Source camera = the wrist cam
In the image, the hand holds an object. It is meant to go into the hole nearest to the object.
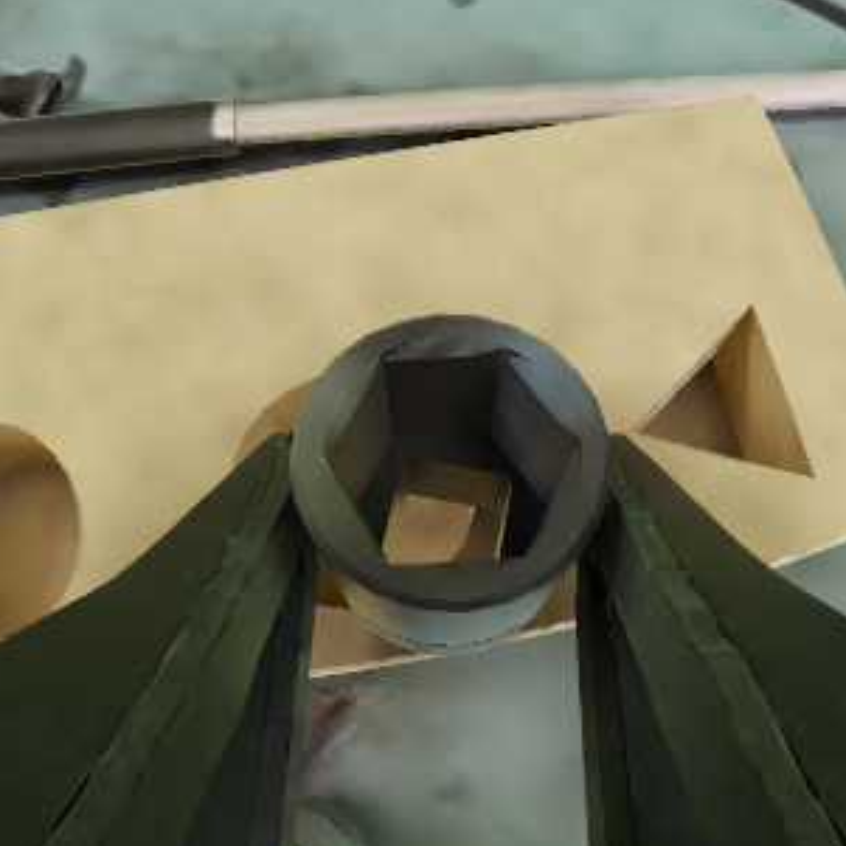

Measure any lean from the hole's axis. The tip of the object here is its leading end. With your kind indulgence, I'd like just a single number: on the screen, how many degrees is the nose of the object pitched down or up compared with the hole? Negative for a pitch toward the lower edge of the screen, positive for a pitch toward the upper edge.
-5°
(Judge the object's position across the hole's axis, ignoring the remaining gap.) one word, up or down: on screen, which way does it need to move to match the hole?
up
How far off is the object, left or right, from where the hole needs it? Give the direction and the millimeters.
13 mm right
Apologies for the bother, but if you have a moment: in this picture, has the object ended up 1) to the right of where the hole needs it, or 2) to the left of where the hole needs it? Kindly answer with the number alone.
1
